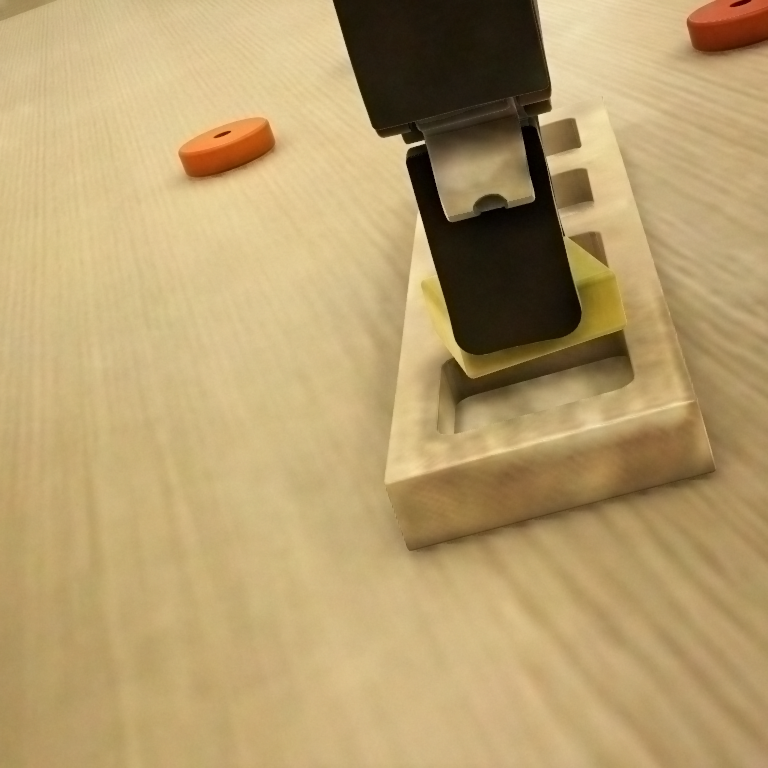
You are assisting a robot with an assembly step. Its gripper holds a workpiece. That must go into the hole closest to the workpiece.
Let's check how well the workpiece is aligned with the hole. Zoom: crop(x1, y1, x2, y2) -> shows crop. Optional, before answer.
crop(348, 180, 768, 600)
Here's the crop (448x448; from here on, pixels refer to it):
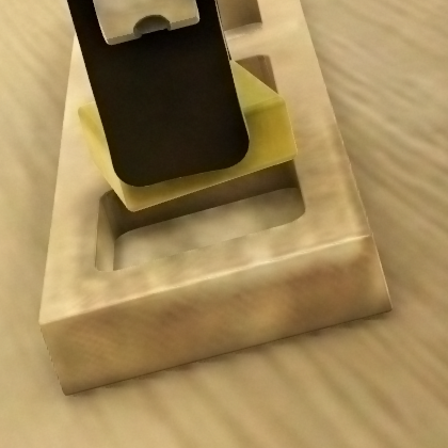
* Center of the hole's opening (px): [196, 203]
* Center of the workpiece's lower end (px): [190, 160]
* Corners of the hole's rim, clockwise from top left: [99, 191], [289, 138], [307, 217], [93, 275]
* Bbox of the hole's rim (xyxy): [93, 138, 307, 275]
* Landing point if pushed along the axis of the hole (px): [203, 199]
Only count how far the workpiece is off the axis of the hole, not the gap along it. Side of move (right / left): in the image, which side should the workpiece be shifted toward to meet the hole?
Left
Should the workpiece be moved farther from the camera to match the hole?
No
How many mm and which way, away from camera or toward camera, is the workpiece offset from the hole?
0.9 mm away from the camera.
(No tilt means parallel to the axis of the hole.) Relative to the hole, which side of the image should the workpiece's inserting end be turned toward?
Right
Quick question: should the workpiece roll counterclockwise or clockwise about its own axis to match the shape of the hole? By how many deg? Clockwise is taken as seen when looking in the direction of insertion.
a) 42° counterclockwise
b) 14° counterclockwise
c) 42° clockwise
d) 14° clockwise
d
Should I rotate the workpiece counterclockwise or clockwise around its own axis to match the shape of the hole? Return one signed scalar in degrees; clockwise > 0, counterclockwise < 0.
14
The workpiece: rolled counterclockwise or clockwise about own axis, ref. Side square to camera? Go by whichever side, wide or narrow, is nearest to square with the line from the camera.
Counterclockwise
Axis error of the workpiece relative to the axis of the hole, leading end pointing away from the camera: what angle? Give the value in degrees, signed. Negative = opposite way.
-2
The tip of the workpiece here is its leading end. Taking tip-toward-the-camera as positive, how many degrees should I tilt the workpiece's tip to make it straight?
-2 degrees
